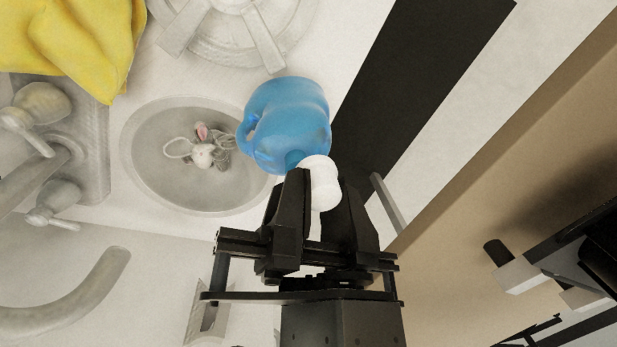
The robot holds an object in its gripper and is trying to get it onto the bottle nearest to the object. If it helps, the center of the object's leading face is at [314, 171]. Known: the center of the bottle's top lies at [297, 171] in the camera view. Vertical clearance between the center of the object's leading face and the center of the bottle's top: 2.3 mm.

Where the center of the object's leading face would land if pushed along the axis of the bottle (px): [314, 169]
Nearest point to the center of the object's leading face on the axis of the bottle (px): [298, 173]
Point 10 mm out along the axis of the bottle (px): [299, 182]
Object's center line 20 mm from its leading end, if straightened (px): [320, 194]
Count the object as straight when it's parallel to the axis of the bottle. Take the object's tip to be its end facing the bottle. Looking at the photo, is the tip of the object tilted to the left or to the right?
To the left.
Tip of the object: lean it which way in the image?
Right
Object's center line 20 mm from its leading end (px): [322, 195]
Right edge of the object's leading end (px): [335, 166]
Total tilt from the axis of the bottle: 4°
